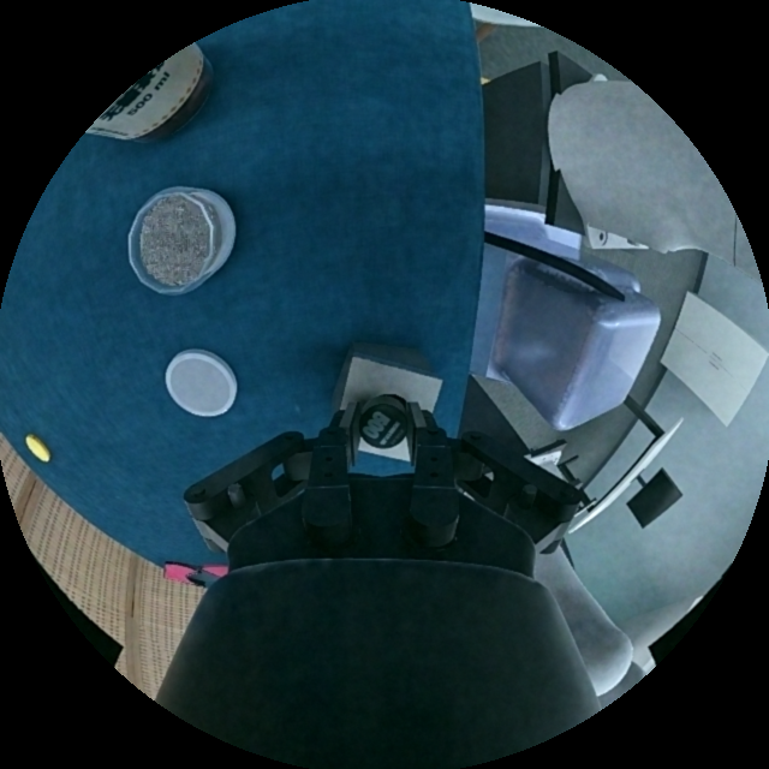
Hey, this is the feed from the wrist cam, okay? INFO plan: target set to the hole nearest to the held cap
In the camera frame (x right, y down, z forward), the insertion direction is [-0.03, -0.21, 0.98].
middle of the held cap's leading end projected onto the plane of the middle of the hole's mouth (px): (383, 415)
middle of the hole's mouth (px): (388, 416)
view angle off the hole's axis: 19°
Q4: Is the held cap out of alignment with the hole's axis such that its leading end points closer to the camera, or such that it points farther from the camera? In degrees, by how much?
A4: closer, 4°
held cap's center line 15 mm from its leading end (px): (383, 427)
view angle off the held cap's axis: 23°
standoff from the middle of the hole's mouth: 2.7 mm
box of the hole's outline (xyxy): [365, 393, 412, 437]
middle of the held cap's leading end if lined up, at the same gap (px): (389, 417)
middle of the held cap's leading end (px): (383, 417)
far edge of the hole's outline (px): (391, 437)
